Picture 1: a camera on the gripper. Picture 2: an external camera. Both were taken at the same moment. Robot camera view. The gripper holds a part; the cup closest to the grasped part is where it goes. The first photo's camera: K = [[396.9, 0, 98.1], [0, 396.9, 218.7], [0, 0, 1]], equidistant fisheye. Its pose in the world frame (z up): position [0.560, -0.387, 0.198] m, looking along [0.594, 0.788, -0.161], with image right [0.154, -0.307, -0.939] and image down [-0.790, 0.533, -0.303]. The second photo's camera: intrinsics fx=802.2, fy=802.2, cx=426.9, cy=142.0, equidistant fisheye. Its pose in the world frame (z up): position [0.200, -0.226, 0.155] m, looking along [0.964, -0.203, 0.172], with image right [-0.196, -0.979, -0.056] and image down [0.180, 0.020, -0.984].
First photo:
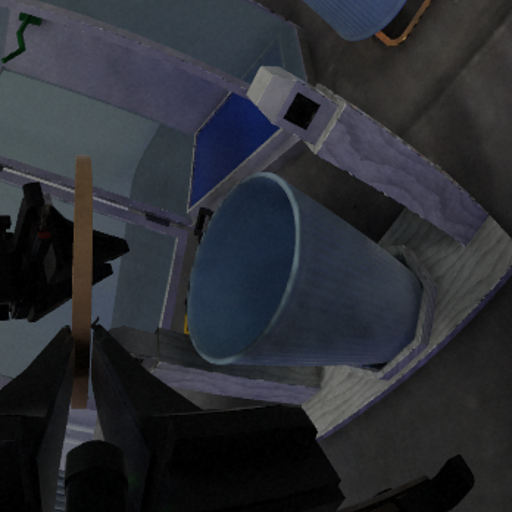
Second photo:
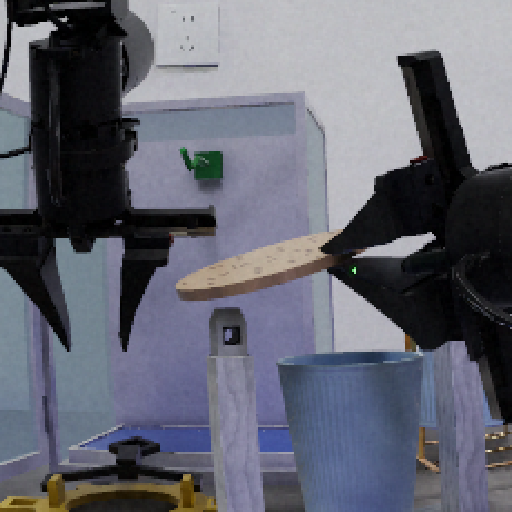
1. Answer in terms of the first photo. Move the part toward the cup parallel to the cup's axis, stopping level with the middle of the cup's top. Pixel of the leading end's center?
(187, 310)
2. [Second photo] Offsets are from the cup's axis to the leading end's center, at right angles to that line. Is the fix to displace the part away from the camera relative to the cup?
Yes
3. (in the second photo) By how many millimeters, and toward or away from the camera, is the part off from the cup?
7.4 mm toward the camera.
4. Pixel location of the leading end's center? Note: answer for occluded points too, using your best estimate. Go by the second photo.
(276, 267)
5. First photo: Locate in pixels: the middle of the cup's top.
(233, 265)
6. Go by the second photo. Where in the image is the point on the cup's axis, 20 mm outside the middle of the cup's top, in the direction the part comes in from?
(348, 321)
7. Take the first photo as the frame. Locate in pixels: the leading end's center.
(86, 282)
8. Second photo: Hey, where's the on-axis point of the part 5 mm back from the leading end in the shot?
(273, 258)
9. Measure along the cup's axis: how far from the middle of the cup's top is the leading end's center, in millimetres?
51.6 mm
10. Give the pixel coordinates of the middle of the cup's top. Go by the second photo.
(350, 357)
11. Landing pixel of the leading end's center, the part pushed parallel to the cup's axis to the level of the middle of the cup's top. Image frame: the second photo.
(280, 361)
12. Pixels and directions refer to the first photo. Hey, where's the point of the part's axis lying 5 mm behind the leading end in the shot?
(75, 282)
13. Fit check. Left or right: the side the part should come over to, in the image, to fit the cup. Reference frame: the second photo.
Right
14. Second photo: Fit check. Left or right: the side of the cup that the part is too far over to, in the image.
Left
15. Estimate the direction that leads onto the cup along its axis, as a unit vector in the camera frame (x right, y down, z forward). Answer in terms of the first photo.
[0.94, 0.30, 0.16]
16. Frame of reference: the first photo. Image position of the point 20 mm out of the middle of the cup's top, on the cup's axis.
(191, 251)
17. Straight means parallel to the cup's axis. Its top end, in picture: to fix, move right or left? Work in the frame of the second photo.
right
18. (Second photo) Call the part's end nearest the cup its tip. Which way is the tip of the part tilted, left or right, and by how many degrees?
Right, 14 degrees
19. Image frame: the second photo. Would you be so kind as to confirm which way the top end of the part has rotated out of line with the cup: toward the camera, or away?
Toward
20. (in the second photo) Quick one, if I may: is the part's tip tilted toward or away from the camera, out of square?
Away
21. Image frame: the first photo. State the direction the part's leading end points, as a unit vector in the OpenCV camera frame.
[1.00, 0.03, 0.06]
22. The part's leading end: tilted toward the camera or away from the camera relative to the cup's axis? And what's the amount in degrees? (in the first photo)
7 deg toward
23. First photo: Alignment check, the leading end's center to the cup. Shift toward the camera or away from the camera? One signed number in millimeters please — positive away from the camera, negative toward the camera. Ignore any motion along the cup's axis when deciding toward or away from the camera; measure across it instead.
-30.0
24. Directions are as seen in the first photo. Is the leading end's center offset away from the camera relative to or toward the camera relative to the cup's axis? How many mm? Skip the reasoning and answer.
30.0 mm away
